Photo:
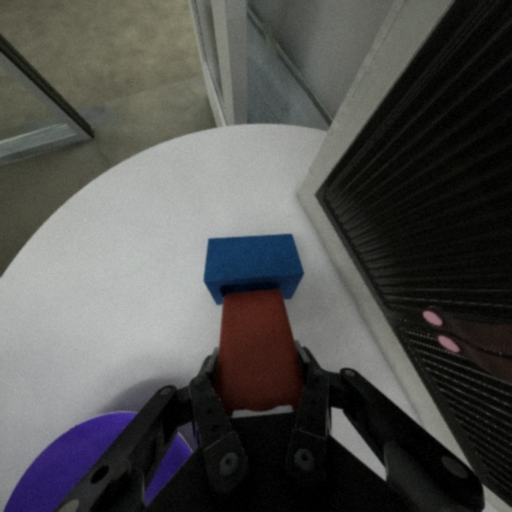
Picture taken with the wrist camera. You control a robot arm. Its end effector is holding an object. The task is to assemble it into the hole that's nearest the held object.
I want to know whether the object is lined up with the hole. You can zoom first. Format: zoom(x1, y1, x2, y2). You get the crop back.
zoom(170, 260, 340, 430)
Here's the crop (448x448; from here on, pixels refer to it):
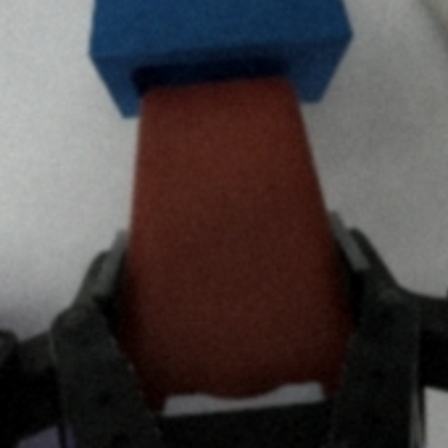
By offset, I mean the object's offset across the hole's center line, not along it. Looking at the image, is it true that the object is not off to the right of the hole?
No
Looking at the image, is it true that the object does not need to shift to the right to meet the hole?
Yes
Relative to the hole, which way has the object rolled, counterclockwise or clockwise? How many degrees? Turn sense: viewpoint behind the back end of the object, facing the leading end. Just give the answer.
counterclockwise, 1 deg
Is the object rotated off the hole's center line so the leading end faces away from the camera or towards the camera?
away
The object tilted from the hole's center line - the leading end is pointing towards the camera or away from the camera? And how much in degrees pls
away, 14 deg
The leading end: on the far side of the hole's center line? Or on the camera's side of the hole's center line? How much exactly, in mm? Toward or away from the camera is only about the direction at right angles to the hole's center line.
Can't tell exactly from this view: somewhere between 2.0 mm to the camera's side and 11.0 mm to the far side. I'd look again from closer, or from another side.
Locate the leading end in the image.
(218, 99)
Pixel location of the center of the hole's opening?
(212, 80)
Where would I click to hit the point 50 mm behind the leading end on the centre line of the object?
(228, 219)
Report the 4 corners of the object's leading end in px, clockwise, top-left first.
(147, 85), (285, 72), (282, 111), (157, 123)
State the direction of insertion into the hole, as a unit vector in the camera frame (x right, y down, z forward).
[-0.09, -0.80, 0.59]
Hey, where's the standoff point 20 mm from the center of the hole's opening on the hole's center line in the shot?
(215, 125)
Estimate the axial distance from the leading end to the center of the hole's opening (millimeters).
6.9 mm
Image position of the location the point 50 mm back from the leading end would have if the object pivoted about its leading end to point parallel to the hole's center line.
(228, 228)
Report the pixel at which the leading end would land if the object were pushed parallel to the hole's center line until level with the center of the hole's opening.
(217, 84)
